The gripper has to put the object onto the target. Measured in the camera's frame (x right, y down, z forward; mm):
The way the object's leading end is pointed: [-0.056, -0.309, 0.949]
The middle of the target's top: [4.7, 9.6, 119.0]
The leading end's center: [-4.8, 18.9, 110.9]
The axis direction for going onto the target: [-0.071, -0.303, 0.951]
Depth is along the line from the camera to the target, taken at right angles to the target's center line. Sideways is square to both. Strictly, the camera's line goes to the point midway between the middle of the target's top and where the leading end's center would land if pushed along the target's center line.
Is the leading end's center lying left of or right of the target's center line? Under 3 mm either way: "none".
left
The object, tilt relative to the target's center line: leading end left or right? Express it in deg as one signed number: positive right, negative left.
0.9
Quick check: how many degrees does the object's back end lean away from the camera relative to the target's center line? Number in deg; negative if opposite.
0.2
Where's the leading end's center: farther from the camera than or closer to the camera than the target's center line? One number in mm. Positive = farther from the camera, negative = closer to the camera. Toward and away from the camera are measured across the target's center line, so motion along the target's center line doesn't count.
4.8
